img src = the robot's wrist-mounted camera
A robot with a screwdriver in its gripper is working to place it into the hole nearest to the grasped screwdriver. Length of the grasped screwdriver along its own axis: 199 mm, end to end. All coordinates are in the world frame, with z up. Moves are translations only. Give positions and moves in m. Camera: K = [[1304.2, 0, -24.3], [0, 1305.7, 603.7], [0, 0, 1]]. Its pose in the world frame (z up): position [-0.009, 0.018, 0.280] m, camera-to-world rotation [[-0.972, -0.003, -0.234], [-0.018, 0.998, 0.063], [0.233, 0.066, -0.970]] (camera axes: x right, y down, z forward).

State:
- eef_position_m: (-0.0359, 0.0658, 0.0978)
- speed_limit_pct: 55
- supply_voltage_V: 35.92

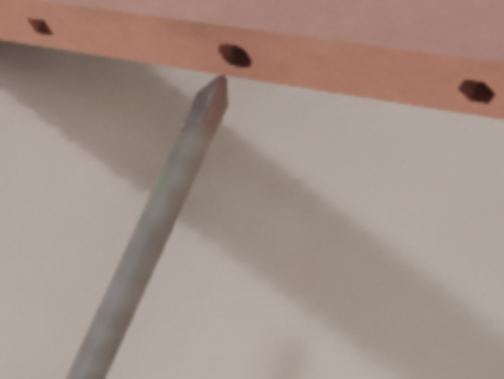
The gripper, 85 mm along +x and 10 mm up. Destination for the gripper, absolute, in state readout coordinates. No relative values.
(0.0491, 0.0658, 0.1078)
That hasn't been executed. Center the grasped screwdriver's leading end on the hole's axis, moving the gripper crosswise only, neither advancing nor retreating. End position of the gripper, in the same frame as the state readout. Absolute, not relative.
(-0.0364, 0.0661, 0.0959)
